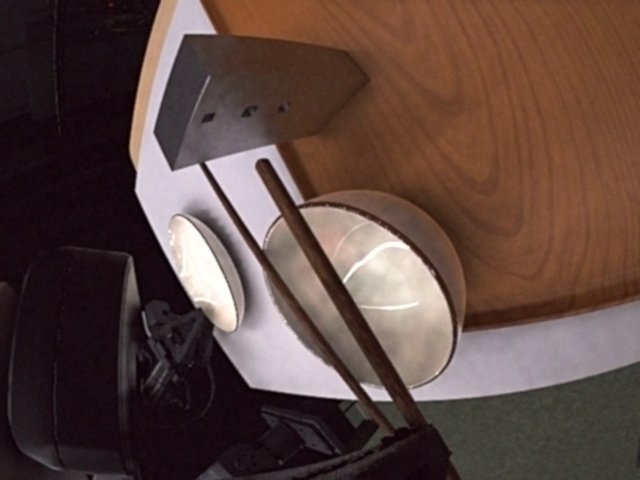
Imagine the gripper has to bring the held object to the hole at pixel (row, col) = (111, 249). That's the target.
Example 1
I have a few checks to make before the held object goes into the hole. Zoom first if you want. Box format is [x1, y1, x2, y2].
[190, 80, 330, 220]
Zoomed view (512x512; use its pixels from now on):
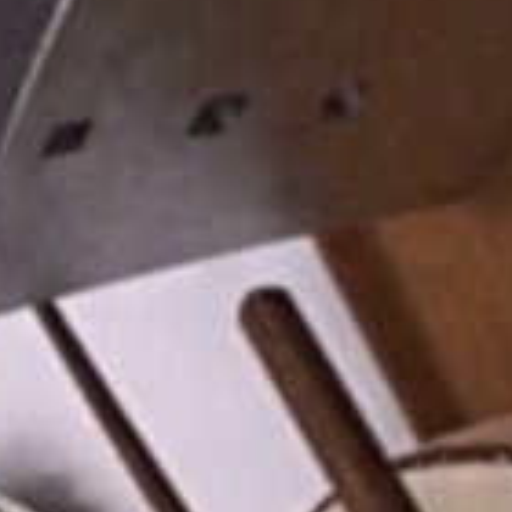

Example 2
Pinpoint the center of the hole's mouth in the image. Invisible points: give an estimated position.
(218, 115)

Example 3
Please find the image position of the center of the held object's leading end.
(260, 301)

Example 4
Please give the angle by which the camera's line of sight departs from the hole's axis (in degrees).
61 degrees

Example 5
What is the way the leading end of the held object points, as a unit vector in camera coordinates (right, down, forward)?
[-0.50, -0.82, 0.29]

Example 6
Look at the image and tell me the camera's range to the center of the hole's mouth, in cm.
13.3 cm

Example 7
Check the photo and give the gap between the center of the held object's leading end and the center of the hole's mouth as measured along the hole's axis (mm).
21.7 mm

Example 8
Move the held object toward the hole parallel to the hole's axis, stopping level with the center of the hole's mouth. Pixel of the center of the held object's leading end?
(174, 164)

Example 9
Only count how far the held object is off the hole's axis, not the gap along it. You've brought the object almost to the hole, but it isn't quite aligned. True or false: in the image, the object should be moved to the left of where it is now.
False

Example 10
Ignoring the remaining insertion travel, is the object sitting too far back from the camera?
Yes.

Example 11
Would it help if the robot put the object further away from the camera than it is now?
No

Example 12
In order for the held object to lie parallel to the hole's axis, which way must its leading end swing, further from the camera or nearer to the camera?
nearer

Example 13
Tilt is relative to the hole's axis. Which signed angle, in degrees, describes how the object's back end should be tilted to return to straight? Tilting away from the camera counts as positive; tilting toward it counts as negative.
+16°
